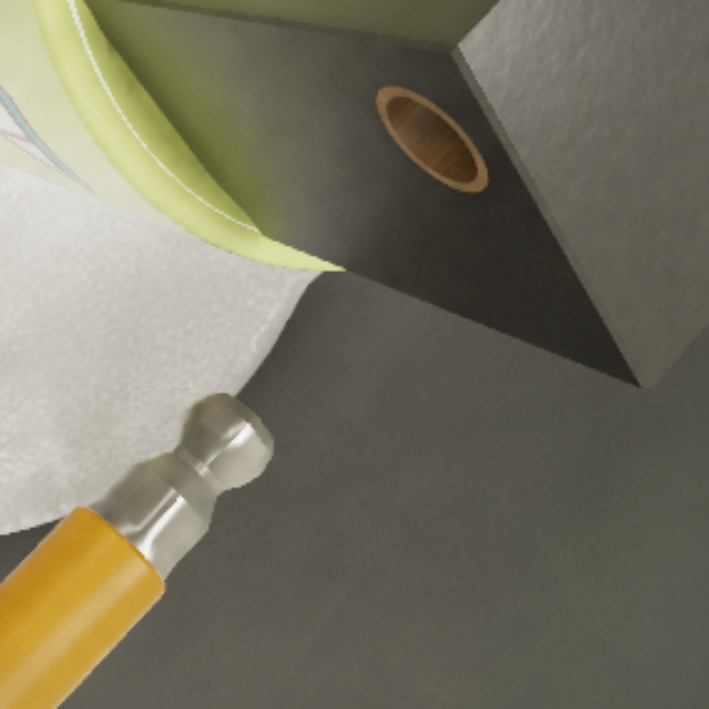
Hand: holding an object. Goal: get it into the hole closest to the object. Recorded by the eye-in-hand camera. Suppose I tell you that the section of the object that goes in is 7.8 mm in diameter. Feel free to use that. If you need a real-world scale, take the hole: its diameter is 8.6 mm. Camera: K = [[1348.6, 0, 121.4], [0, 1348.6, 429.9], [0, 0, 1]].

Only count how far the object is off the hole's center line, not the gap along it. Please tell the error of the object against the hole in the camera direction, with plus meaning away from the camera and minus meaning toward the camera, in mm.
-9.3 mm
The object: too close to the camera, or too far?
Too close
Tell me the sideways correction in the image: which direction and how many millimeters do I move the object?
Left, 3.7 mm
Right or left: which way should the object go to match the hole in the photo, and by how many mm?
Left, 3.7 mm
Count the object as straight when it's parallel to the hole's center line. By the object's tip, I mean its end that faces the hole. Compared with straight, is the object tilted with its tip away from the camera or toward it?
It's tilted with its tip away from the camera.
